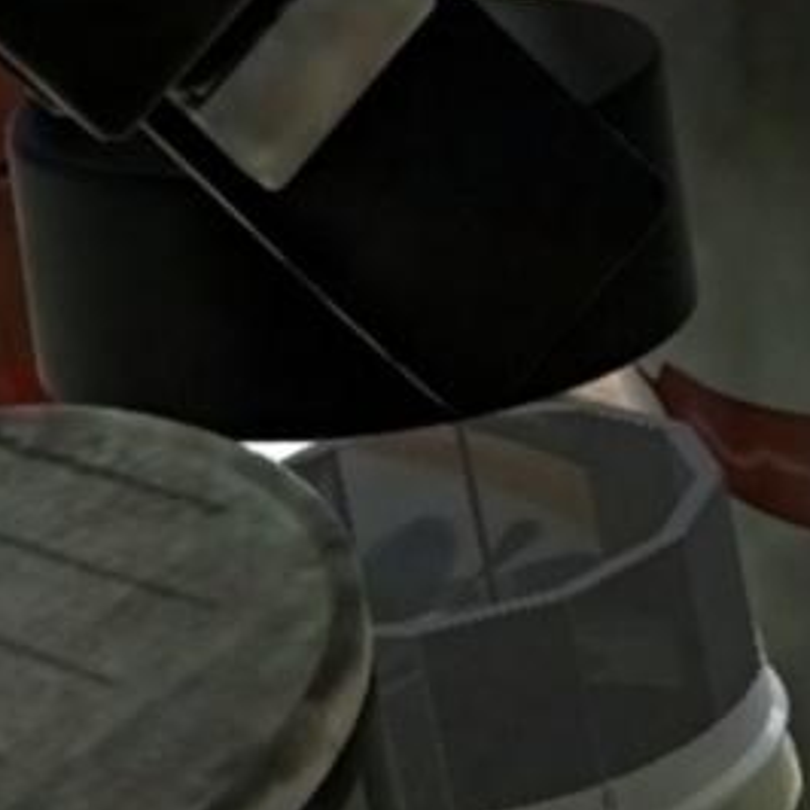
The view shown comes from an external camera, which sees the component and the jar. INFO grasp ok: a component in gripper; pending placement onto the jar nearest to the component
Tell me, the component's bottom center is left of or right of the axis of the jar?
left
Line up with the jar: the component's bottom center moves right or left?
right
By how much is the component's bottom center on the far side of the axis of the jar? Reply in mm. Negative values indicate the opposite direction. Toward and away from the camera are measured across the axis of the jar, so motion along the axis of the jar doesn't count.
-1.2
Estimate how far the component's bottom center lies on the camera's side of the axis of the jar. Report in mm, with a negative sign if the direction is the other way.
1.2
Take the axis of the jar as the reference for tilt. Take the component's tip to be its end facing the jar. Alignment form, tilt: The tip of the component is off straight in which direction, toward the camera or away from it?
The tip is off straight by 2° toward the camera.
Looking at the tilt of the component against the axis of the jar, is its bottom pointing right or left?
left
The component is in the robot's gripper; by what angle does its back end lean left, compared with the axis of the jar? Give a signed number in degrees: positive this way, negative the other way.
-4
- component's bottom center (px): (367, 328)
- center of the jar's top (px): (437, 509)
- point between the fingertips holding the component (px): (442, 219)
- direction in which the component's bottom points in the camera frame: [0.15, 0.96, 0.24]
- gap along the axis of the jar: 16.1 mm
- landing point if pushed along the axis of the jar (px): (409, 521)
